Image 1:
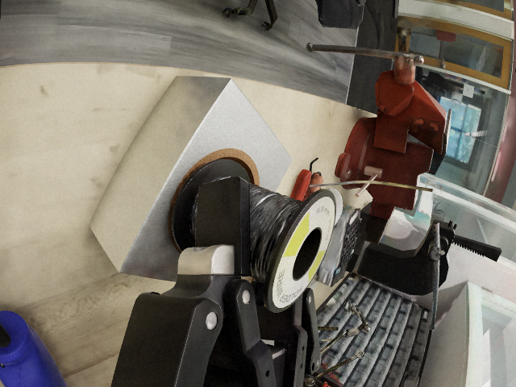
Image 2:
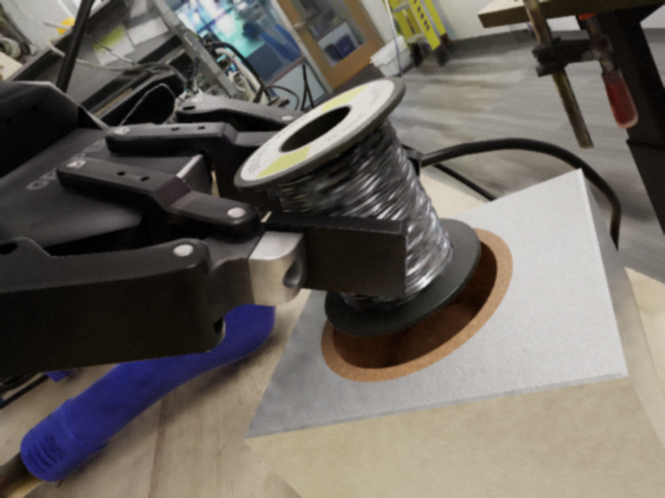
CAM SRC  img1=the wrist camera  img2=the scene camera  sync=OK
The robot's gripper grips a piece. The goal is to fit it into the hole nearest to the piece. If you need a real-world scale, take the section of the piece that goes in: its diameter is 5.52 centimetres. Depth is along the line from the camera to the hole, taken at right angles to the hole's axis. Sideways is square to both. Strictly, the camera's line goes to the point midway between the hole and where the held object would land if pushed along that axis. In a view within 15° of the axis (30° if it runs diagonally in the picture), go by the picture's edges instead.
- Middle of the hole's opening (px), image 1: (219, 207)
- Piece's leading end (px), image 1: (215, 210)
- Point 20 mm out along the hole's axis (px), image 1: (246, 222)
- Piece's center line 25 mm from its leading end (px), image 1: (252, 228)
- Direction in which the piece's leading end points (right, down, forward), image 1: [-0.78, -0.30, 0.55]
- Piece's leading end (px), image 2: (399, 274)
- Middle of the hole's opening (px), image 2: (409, 296)
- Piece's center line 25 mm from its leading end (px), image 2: (363, 214)
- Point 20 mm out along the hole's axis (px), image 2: (377, 249)
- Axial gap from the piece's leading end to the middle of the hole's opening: 4.1 mm
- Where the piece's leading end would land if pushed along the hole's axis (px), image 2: (405, 283)
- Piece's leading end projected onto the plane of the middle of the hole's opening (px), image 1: (210, 207)

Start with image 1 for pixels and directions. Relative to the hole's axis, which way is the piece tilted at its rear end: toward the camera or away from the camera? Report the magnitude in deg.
0°

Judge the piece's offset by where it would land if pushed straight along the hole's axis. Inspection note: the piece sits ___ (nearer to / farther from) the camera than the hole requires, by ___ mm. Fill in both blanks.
Nearer to, 7.1 mm

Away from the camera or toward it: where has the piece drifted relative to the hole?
Toward it

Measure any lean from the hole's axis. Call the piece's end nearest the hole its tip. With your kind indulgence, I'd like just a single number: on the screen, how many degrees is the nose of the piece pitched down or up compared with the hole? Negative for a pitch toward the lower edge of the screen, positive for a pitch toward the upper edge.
-3°

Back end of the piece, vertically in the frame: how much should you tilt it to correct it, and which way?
3°, down

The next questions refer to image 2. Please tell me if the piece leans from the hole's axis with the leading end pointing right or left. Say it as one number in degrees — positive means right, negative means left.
-3
